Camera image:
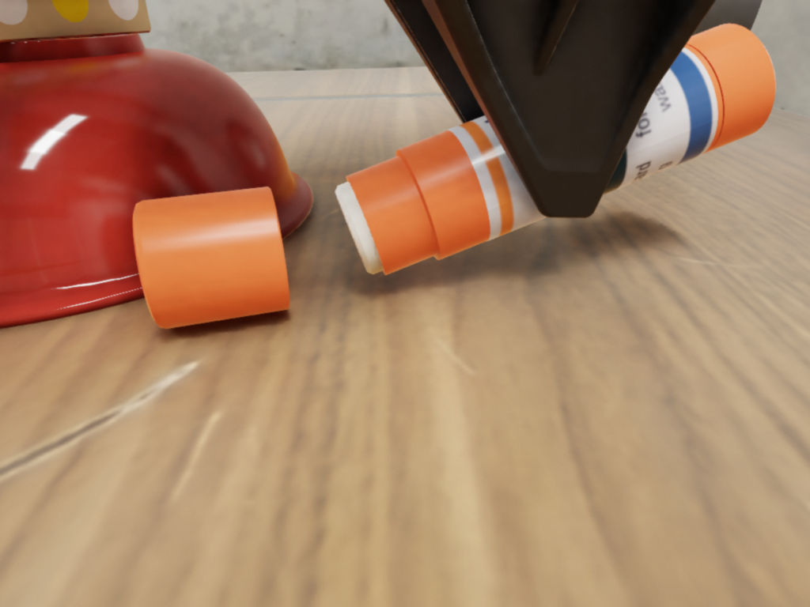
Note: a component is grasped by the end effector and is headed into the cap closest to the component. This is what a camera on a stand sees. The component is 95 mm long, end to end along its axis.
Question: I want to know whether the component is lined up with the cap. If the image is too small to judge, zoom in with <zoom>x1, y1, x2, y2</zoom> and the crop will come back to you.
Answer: <zoom>170, 100, 560, 490</zoom>
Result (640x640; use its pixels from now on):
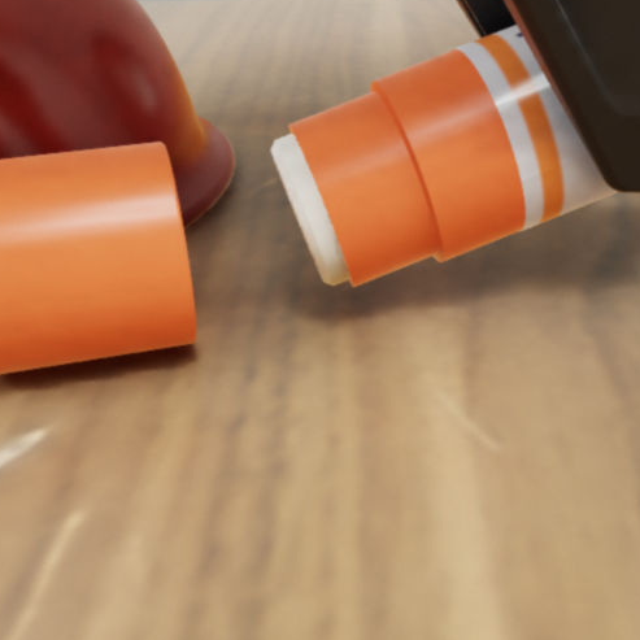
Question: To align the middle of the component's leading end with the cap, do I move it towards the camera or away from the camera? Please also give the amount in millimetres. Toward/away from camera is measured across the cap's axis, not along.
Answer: Hard to tell from this view: somewhere between 3.0 mm towards and 8.0 mm away. A closer look or another angle would help.
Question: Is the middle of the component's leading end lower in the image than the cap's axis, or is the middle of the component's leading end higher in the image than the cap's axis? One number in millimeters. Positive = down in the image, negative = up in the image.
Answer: -1.4
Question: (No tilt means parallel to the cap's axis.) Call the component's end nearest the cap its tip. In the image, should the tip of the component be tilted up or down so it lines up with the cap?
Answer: up
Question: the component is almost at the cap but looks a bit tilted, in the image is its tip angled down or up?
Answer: its tip is angled down.
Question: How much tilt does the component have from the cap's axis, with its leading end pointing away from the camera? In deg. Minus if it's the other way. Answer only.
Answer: 10
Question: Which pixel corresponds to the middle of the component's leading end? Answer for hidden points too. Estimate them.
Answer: (297, 216)
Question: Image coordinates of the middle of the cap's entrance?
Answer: (178, 243)
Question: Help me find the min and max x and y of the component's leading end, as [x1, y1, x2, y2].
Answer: [267, 143, 325, 287]
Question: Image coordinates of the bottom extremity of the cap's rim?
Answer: (193, 334)
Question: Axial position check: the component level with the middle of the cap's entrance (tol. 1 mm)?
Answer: no
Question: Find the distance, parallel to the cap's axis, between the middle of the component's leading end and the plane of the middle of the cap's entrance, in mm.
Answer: 16.1 mm
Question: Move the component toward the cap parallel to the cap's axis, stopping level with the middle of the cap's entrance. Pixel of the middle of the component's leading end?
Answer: (176, 232)
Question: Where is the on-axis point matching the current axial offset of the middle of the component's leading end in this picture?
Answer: (300, 227)
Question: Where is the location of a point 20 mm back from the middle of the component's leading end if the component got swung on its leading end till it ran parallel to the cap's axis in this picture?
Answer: (436, 198)
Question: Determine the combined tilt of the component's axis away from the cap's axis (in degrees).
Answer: 17
